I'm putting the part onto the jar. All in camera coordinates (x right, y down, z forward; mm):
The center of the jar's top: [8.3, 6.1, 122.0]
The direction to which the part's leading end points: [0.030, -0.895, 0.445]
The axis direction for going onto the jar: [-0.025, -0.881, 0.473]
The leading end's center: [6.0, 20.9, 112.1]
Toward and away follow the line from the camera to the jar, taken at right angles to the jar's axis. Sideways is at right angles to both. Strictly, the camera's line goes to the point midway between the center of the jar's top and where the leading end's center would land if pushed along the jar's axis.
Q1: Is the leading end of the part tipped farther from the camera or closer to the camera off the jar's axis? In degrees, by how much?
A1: closer, 1.6°

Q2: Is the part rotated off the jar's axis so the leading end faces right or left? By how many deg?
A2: right, 3.3°

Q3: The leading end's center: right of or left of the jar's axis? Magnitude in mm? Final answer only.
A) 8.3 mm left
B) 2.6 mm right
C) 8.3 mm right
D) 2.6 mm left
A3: D

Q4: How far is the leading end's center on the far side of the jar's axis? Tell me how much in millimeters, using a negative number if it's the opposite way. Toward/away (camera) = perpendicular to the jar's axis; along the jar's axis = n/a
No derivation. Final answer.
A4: -1.9
